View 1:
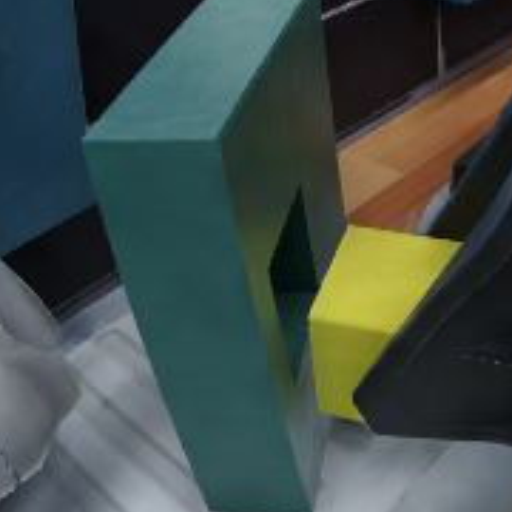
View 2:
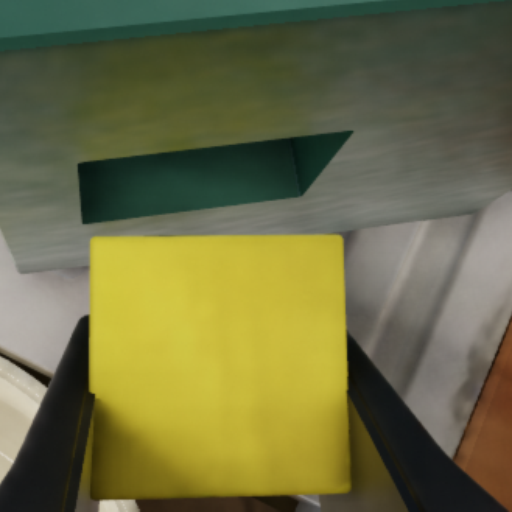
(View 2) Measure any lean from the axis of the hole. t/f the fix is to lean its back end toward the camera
true

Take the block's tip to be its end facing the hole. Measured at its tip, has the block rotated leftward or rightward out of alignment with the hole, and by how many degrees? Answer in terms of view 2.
Rightward, 8°

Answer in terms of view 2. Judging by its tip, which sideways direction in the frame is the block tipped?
Right

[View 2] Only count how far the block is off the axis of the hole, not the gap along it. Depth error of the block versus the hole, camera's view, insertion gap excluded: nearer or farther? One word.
farther

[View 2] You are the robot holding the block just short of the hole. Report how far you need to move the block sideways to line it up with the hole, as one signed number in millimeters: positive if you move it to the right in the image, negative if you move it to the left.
+0.6 mm
